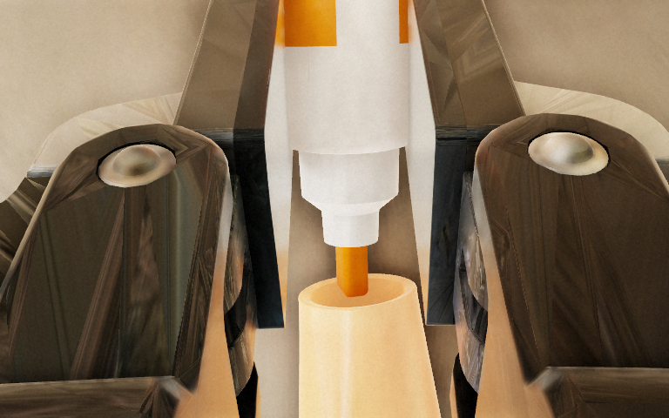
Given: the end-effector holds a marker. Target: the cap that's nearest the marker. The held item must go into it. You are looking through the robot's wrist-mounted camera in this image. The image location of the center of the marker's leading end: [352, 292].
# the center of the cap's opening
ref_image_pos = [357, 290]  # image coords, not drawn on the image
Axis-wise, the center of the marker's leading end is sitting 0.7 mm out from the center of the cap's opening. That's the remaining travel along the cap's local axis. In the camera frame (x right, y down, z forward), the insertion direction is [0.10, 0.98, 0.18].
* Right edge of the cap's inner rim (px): [405, 285]
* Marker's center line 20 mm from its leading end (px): [348, 137]
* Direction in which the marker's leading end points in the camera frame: [0.03, 0.97, 0.23]
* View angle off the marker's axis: 70°
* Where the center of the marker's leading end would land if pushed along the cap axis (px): [352, 297]
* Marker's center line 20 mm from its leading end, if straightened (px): [337, 137]
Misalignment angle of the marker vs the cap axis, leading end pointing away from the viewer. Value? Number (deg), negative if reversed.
3
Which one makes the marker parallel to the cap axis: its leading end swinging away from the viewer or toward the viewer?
Toward
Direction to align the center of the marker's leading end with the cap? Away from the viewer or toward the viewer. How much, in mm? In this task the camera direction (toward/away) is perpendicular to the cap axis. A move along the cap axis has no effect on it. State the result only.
3.0 mm away
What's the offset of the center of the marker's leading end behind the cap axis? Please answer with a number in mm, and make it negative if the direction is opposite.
-3.0
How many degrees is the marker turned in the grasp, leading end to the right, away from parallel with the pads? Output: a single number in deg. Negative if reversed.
0
